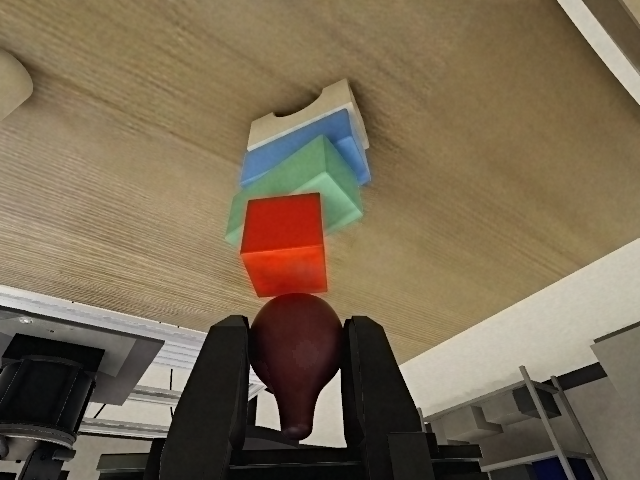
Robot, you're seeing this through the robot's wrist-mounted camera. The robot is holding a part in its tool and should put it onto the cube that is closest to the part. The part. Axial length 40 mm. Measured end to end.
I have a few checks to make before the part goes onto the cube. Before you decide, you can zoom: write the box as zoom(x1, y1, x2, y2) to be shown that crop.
zoom(50, 120, 410, 480)
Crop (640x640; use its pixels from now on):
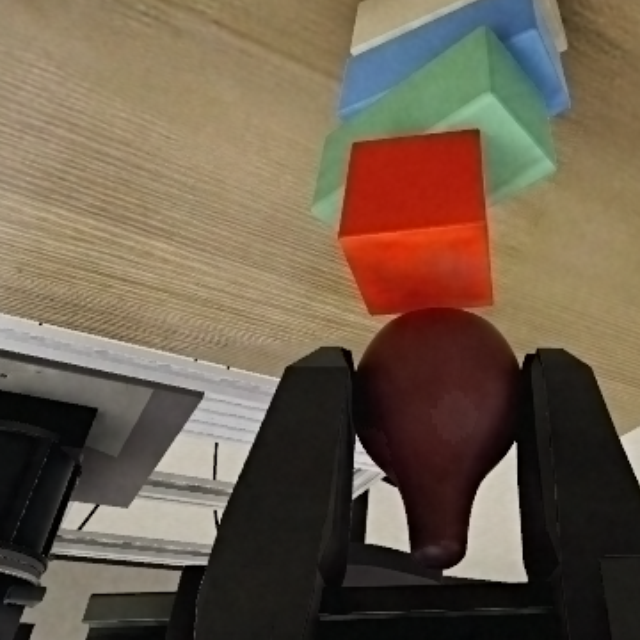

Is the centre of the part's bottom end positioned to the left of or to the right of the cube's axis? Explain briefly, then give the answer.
Leading end at (439, 357), cube at (423, 275)
Gap along the axis ≈ 15.4 mm
Pushed straight on, it lands at (439, 294)
Its miss has a component of 16.2 px to the right
Scale that way ≈ 4.69 px/mm
Offset = 16.2 / 4.69 = 3.5 mm
Answer: Right

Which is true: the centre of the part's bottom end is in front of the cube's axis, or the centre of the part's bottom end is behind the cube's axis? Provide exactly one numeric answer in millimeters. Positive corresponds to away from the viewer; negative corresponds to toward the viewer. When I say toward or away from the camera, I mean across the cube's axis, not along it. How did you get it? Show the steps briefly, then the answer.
Leading end at (439, 357), cube at (423, 275)
Gap along the axis ≈ 15.4 mm
Pushed straight on, it lands at (439, 294)
Its miss has a component of 18.6 px away from the viewer
Scale that way ≈ 2.77 px/mm
Offset = 18.6 / 2.77 = 6.7 mm
Answer: 6.7

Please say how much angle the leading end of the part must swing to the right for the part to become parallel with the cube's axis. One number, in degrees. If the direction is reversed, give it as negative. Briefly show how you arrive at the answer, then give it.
Leading end at (439, 357)
30 mm back along its center line: (438, 501)
If it were straight, that would be at (438, 517)
The difference has a component of 0.7 px to the left
At about 6.1 px/mm, that's 0.7 / 6.1 = 0.1 mm
Its back end leans asin(0.1 / 30) = 0° that way
Answer: 0

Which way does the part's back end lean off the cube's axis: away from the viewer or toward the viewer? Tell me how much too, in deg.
12° toward
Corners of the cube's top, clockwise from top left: (335, 238), (485, 223), (498, 306), (370, 319)
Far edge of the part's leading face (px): (437, 403)
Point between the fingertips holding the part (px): (438, 368)
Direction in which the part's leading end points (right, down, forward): [-0.05, -0.58, 0.81]
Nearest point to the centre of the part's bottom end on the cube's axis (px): (421, 340)
